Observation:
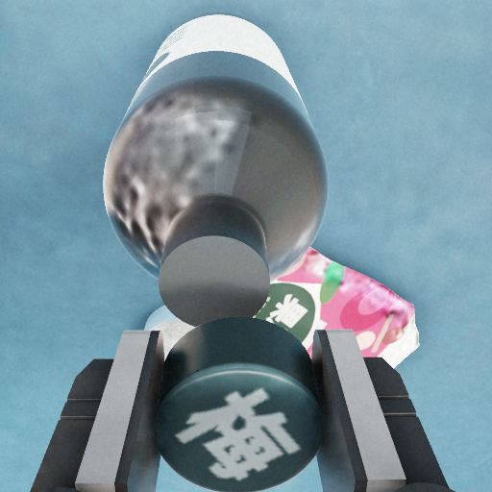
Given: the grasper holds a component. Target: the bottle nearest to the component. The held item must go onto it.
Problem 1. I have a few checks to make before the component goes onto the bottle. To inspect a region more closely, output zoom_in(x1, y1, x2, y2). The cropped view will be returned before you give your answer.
zoom_in(130, 192, 430, 492)
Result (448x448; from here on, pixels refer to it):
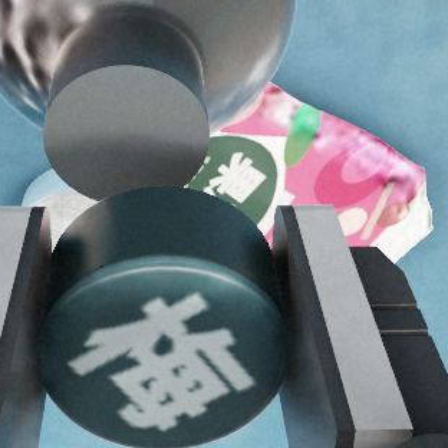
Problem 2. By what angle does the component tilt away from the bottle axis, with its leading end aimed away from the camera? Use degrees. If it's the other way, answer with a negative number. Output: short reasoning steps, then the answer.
If it were straight, the component would be seen about 42° from end-on
It's seen about 39° from end-on
Its back end leans 42 - 39 = 3° nearer to the camera, so its leading end points further from the camera
So: 3
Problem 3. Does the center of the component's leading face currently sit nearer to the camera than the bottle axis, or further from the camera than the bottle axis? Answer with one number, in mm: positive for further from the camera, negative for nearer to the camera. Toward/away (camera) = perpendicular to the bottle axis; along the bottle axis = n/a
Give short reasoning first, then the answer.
Leading end at [162, 280], bottle at [126, 138]
Gap along the axis ≈ 18.3 mm
Pushed straight on, it lands at [159, 195]
Its miss has a component of 57.0 px further from the camera
Scale that way ≈ 5.61 px/mm
Offset = 57.0 / 5.61 = 10.2 mm
So: 10.2
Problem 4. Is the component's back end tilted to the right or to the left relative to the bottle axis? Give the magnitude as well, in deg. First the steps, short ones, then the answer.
Leading end at [162, 280]
10 mm back along its center line: [163, 334]
If it were straight, that would be at [163, 337]
The difference has a component of 0.5 px to the left
At about 8.29 px/mm, that's 0.5 / 8.29 = 0.1 mm
Its back end leans asin(0.1 / 10) = 1° that way, so its leading end points to the right
So: left, 1 degree
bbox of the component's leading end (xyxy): [48, 184, 274, 365]
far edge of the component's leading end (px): [161, 365]
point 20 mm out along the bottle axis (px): [123, 227]
